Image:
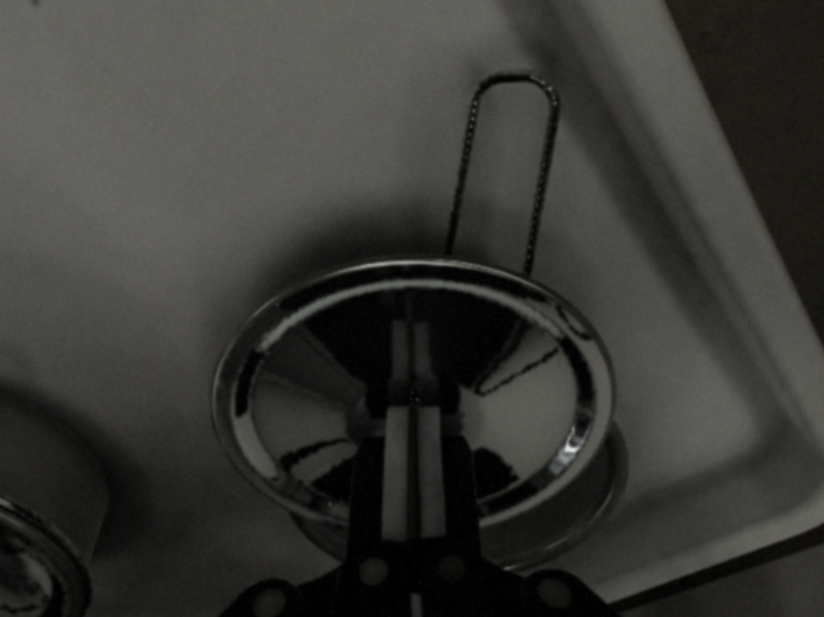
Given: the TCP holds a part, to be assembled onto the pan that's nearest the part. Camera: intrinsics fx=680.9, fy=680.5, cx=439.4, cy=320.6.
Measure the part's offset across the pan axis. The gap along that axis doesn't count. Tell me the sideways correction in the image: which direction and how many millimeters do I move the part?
Right, 9.8 mm
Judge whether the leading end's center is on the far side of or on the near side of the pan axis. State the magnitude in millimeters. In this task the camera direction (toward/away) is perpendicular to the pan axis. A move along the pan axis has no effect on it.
near side, 35.2 mm
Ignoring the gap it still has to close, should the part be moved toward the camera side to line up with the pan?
No
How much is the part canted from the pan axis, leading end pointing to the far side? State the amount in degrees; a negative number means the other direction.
-1
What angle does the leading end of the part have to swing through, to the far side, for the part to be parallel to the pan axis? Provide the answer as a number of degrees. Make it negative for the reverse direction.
+1
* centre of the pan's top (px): x=457, y=492
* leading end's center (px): x=415, y=414
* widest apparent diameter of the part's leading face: 401 px
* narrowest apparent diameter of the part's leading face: 277 px
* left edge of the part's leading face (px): x=218, y=427
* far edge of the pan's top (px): x=460, y=584
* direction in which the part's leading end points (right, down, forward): [-0.05, -0.64, 0.77]
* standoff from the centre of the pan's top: 1.9 mm
